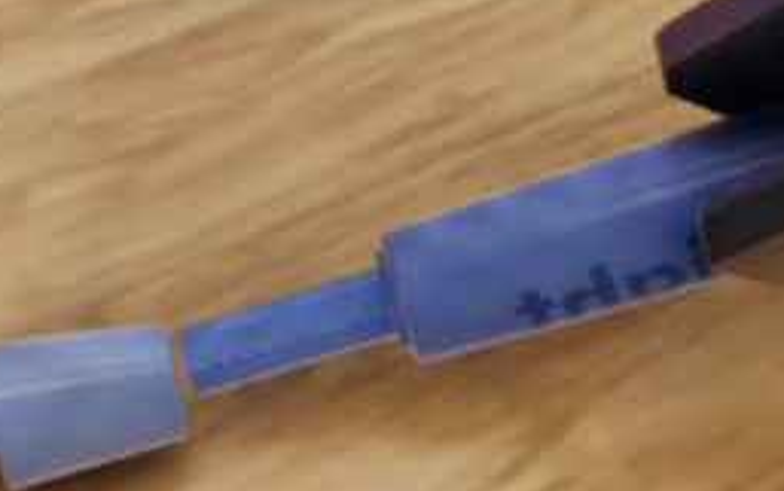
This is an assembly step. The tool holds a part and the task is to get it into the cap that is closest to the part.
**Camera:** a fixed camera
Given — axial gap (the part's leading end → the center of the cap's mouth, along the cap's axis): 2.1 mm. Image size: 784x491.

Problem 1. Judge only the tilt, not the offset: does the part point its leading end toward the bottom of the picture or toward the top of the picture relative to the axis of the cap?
Down
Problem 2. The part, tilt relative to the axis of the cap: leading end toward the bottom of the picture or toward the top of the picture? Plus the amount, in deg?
Down, 5.3°
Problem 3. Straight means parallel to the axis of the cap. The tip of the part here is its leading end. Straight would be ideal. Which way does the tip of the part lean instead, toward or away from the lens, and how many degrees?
Away from the lens, 10.4°
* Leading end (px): (189, 362)
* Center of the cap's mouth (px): (174, 380)
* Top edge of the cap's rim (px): (163, 327)
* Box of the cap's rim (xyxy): [163, 327, 185, 432]
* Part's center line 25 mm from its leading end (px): (386, 301)
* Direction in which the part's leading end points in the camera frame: [-0.95, 0.29, 0.11]
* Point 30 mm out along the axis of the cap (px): (406, 332)
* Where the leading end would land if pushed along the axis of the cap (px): (172, 365)
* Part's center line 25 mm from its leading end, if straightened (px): (387, 321)
